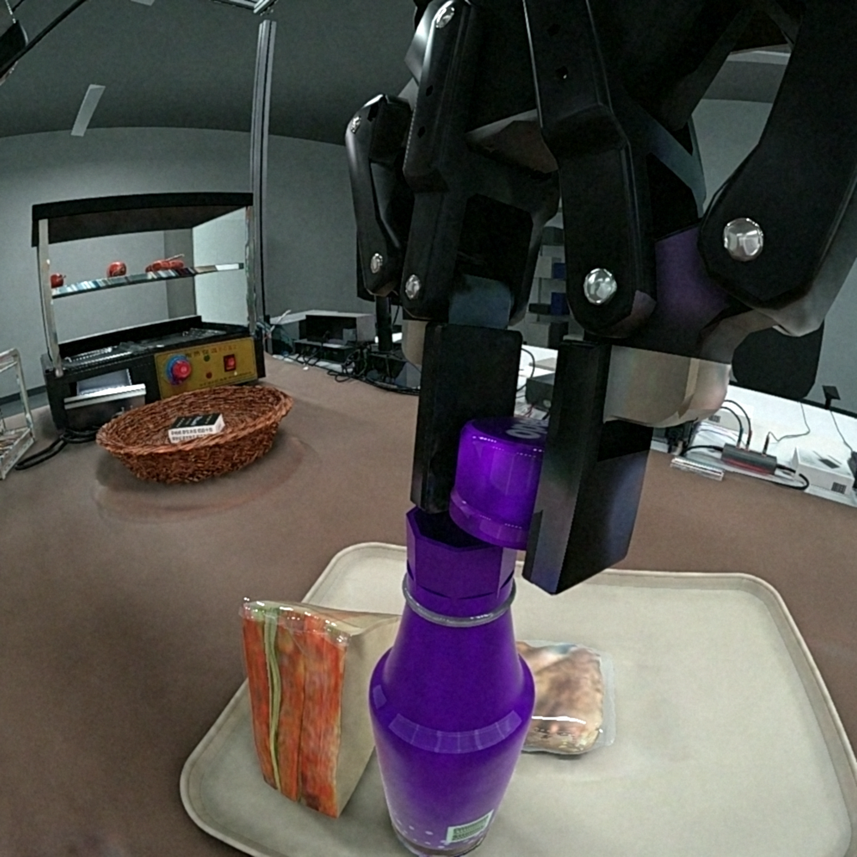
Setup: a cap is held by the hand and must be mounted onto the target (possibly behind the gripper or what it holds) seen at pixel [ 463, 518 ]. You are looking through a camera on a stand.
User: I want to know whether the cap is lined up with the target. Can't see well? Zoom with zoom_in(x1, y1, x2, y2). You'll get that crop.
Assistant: zoom_in(350, 280, 750, 680)
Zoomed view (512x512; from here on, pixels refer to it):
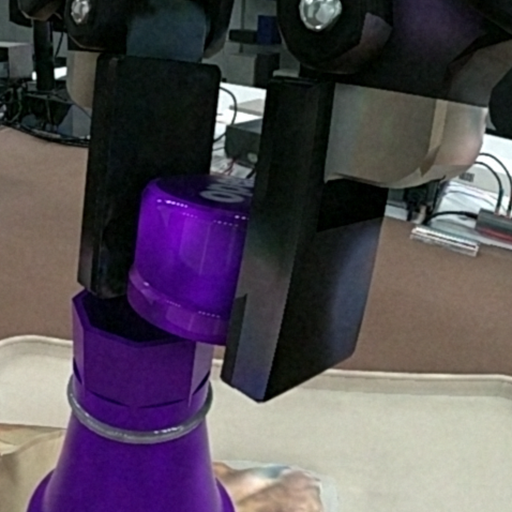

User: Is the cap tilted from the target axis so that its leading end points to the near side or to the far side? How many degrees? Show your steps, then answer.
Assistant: If it were straight, the cap would be seen about 59° from end-on
It's seen about 67° from end-on
Its tail end leans 67 - 59 = 8° to the far side, so its leading end points to the near side
Answer: near side, 8 degrees

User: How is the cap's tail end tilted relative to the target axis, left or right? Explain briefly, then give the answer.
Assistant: Leading end at (221, 302)
10 mm back along its center line: (232, 240)
If it were straight, that would be at (228, 243)
The difference has a component of 4.1 px right
At about 6.75 px/mm, that's 4.1 / 6.75 = 0.6 mm
Its tail end leans asin(0.6 / 10) = 3° that way, so its leading end points left
Answer: right

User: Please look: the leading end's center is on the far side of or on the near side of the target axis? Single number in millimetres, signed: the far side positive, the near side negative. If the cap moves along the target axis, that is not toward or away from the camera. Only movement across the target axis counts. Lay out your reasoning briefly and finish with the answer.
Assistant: Leading end at (221, 302), target at (145, 304)
Gap along the axis ≈ 3.7 mm
Pushed straight on, it lands at (219, 322)
Its miss has a component of 11.8 px to the near side
Scale that way ≈ 3.39 px/mm
Offset = 11.8 / 3.39 = 3.5 mm
Answer: -3.5

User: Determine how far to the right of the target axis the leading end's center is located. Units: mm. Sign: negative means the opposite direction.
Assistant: 12.0

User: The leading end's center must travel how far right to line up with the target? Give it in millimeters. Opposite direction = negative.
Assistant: -12.0

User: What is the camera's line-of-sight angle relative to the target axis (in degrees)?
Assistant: 58 degrees

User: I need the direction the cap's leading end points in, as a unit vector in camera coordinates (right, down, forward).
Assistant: [-0.09, 0.97, 0.22]

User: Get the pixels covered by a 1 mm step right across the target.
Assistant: 6.1
